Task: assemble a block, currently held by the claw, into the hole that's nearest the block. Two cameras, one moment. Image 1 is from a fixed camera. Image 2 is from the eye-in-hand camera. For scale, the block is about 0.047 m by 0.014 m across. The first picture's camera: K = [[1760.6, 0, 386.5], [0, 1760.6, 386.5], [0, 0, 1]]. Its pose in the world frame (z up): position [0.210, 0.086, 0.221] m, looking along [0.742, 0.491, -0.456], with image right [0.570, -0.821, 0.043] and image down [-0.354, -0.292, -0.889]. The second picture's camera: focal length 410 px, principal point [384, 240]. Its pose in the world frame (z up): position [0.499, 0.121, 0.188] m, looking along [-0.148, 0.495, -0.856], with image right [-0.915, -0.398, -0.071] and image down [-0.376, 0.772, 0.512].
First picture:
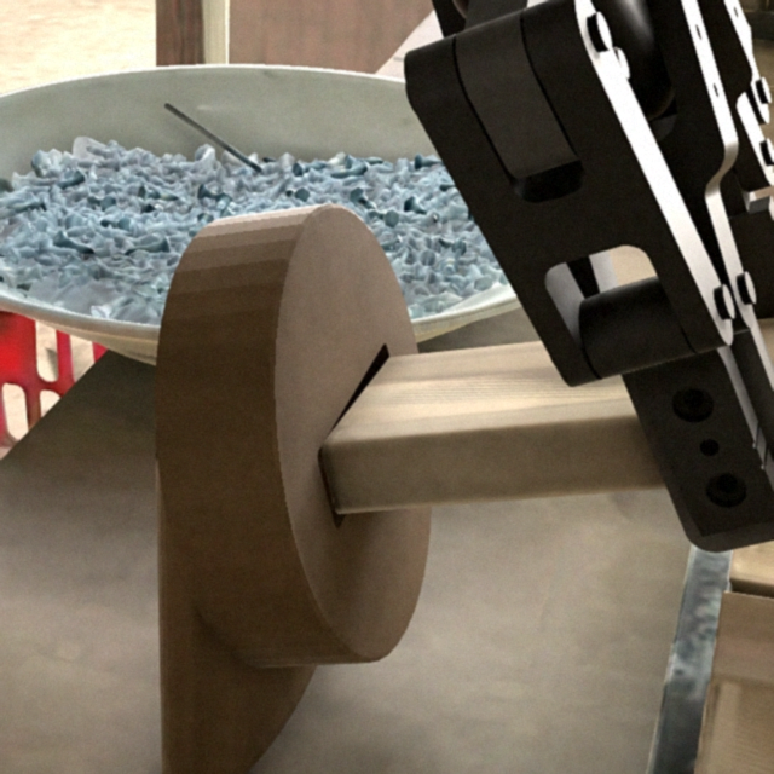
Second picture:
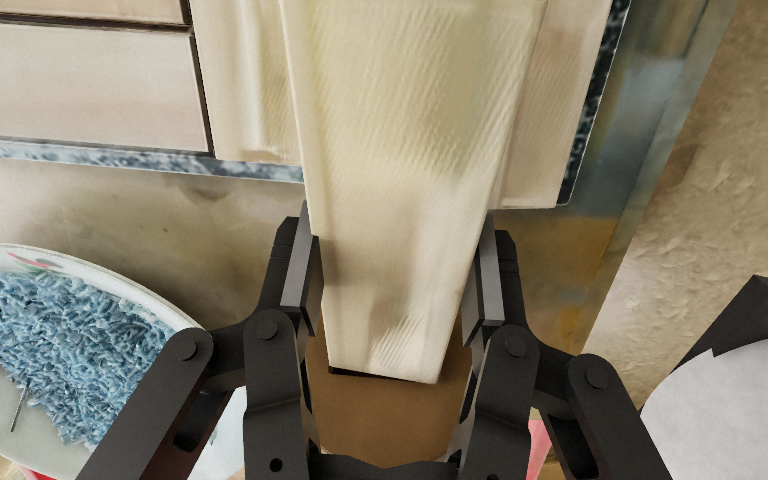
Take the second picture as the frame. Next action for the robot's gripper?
Turn the block 4.9° counterclockwise, as seen from its tail end. Then slide it straight in.

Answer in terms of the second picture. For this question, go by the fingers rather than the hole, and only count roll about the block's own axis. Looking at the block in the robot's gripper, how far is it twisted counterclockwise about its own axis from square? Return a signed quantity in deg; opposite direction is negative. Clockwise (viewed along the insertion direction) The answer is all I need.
-6.4

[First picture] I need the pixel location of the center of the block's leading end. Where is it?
[364, 431]

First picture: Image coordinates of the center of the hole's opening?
[362, 431]

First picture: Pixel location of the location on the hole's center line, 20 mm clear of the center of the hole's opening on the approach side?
[463, 422]

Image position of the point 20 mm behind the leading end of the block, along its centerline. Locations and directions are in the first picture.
[465, 422]

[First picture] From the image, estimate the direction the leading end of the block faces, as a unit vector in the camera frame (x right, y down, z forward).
[-0.94, 0.10, 0.32]

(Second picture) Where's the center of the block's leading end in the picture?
[384, 360]

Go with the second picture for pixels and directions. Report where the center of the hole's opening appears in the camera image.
[385, 361]

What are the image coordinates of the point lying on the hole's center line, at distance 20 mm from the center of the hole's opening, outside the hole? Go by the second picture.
[387, 338]

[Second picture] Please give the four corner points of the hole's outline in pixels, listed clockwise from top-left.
[333, 340], [441, 350], [441, 384], [327, 373]

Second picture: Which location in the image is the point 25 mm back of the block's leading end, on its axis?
[386, 331]

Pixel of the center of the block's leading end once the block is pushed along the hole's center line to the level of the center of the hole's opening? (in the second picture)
[384, 361]

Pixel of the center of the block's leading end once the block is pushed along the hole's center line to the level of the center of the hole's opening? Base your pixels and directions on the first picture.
[363, 431]

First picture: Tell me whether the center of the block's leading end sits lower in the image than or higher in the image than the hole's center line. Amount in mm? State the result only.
lower, 0.1 mm
